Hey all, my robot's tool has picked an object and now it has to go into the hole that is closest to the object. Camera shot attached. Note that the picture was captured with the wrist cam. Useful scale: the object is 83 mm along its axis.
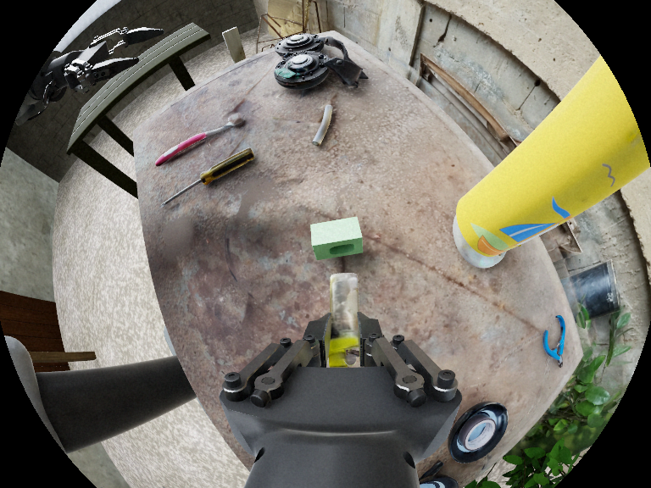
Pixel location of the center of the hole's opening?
[342, 249]
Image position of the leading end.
[343, 276]
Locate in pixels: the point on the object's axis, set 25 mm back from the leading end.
[344, 300]
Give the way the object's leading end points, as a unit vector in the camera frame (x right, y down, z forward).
[0.02, -0.71, 0.70]
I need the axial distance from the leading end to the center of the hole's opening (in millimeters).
30.5
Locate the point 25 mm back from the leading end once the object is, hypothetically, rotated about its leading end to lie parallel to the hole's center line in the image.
[347, 300]
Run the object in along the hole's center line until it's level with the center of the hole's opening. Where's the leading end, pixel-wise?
[339, 249]
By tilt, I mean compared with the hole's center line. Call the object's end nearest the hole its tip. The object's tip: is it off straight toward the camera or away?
Away, by 4.8°.
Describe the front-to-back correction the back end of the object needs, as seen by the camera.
Leaning away from the camera
